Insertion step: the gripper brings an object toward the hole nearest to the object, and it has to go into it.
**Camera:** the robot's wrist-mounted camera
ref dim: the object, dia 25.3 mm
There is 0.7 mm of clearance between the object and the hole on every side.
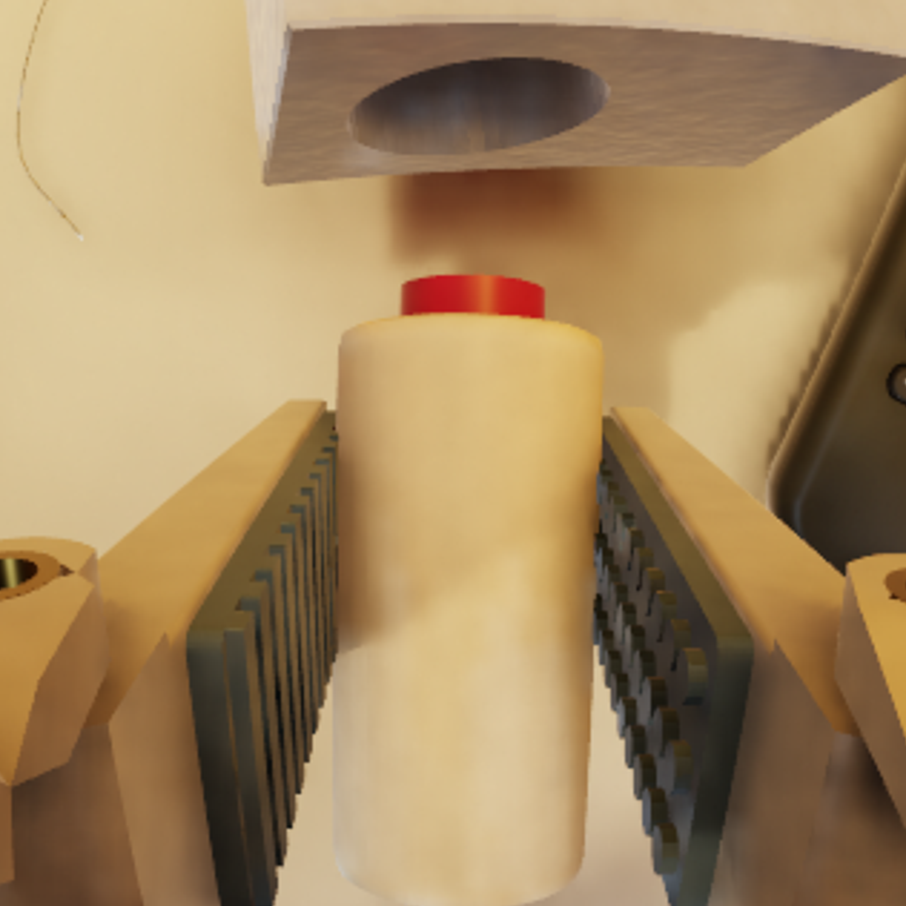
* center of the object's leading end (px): (472, 290)
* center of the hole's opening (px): (478, 111)
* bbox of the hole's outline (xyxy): [346, 57, 609, 155]
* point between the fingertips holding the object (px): (466, 503)
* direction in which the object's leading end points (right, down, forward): [0.03, -0.99, -0.10]
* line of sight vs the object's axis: 78 degrees
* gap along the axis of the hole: 1.89 cm
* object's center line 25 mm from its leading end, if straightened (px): (507, 546)
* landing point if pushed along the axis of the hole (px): (447, 110)
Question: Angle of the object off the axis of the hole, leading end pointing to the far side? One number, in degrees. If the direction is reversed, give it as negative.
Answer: 1
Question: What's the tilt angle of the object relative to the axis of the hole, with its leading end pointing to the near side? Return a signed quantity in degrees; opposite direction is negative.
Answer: -1
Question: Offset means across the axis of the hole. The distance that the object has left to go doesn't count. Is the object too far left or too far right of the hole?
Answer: left
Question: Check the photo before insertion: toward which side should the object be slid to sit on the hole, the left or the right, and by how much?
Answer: The right, 3.0 mm
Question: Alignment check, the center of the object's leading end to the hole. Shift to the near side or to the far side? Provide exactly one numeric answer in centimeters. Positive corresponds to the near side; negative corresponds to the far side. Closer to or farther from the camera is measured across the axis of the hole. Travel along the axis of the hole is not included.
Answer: -0.18
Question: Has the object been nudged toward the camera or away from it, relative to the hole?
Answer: Toward it
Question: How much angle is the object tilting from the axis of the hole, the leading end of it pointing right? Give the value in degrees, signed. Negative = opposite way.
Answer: 9
